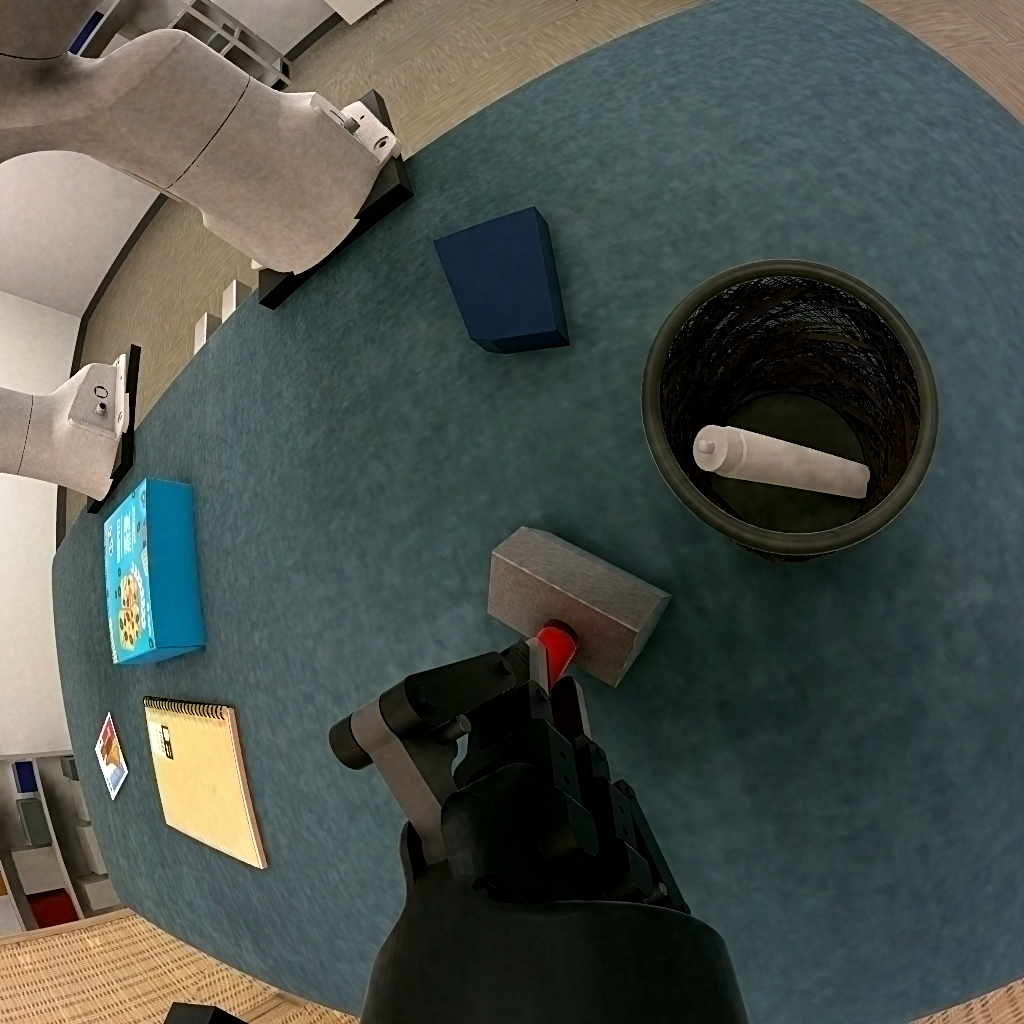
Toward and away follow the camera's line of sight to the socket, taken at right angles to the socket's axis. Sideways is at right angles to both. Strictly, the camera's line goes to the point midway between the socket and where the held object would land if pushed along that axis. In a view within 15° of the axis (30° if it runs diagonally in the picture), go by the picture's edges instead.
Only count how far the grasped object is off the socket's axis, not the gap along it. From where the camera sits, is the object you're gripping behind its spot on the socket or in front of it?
Behind
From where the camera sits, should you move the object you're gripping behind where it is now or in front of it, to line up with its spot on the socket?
In front
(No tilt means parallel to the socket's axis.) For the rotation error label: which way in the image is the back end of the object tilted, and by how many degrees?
Right, 6°
